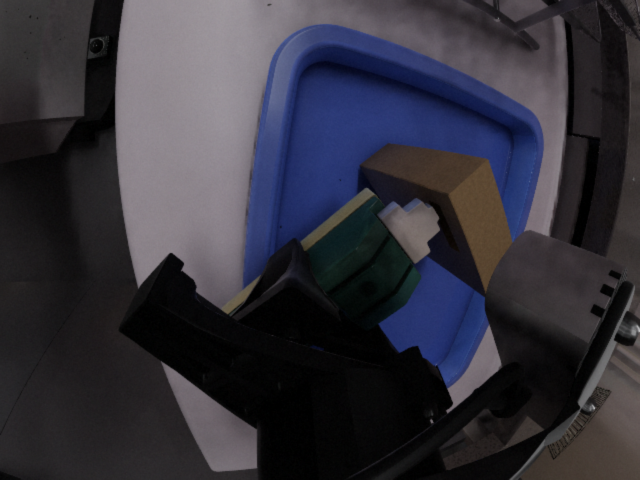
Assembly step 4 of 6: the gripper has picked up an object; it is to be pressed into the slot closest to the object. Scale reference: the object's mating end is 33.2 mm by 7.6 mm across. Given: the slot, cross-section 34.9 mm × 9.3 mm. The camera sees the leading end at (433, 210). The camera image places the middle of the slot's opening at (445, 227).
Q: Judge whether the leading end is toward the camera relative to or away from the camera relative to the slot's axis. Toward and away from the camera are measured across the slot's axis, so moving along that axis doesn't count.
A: Toward

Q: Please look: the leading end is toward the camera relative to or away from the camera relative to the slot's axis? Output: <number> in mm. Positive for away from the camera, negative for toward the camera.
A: -10

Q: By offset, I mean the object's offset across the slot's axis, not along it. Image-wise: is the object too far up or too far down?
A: Too far up

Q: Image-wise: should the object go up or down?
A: Down

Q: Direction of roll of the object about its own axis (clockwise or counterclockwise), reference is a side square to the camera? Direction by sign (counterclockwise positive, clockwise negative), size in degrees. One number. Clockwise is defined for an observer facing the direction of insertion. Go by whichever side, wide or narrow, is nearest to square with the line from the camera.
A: -31

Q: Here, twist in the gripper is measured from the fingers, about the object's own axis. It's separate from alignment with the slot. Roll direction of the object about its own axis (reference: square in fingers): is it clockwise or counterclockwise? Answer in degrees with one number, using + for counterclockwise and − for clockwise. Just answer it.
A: 6

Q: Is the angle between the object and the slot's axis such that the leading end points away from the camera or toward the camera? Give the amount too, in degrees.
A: Toward, 10°

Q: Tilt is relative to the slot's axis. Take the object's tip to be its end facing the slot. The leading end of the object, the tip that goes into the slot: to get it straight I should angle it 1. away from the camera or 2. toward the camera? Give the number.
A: 1

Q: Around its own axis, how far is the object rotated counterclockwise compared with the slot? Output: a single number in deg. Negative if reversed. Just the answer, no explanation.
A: 4
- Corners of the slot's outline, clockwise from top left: (428, 200), (439, 204), (460, 253), (450, 246)
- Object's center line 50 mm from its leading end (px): (356, 272)
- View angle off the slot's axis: 70°
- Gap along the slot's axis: 3 mm
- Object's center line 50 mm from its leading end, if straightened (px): (356, 274)
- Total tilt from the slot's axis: 10°
